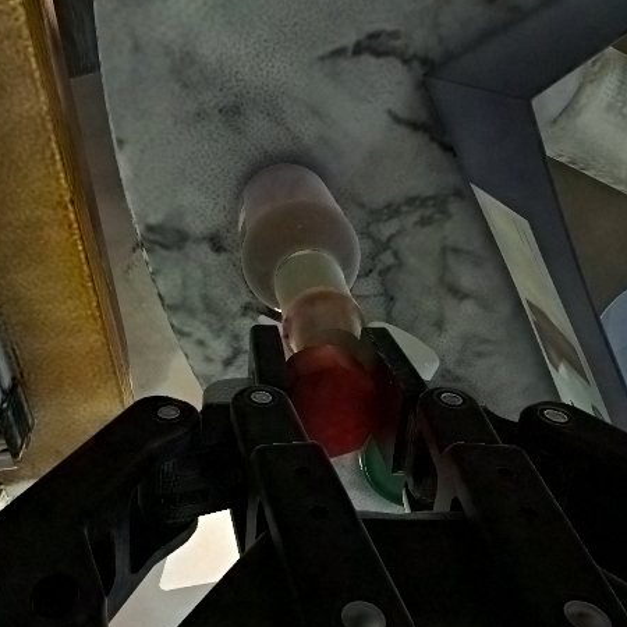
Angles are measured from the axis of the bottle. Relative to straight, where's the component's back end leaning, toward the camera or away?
It's leaning toward the camera.

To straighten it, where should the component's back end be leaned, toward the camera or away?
It should be leaned away from the camera.

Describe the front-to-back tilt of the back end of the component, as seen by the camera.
Leaning toward the camera

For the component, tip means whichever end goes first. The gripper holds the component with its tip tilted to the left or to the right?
The tip is tilted to the left.

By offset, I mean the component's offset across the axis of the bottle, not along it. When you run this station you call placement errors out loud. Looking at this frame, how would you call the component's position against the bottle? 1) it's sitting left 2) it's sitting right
1

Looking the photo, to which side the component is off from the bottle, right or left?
Left

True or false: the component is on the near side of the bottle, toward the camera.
True

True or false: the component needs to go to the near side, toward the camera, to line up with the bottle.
False
